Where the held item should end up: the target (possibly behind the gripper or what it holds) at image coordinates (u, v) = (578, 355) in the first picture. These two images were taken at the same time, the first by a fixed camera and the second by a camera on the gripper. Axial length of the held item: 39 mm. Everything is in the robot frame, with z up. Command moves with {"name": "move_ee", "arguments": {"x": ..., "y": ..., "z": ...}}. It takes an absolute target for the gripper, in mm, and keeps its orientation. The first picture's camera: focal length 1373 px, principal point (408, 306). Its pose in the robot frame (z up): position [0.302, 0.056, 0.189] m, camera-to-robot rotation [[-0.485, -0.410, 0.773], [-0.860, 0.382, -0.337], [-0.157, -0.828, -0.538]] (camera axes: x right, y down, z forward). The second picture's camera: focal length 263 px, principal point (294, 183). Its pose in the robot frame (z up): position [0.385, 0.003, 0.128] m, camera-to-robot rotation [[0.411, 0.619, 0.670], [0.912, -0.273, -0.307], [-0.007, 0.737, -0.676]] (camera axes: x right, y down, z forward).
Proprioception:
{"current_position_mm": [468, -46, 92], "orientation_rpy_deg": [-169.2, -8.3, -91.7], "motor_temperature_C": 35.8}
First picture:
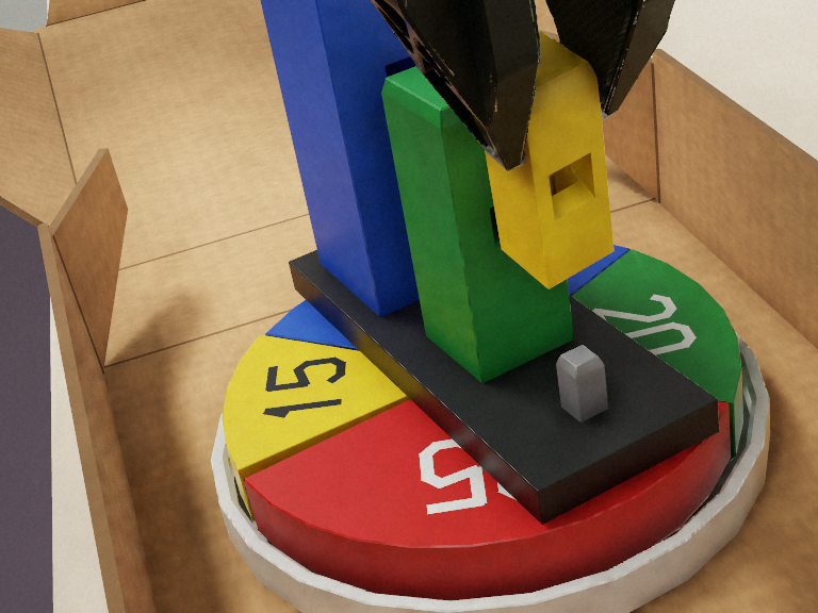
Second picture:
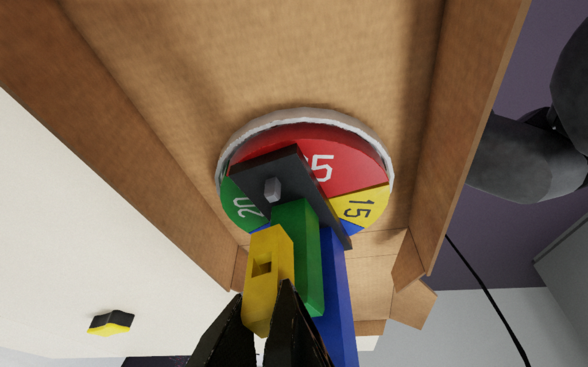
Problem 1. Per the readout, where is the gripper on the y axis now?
-46
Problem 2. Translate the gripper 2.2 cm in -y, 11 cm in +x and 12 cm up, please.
{"name": "move_ee", "arguments": {"x": 578, "y": -68, "z": 212}}
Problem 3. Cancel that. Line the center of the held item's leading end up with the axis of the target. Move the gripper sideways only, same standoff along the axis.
{"name": "move_ee", "arguments": {"x": 469, "y": -48, "z": 92}}
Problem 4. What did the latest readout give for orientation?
[-169.2, -8.3, -91.7]
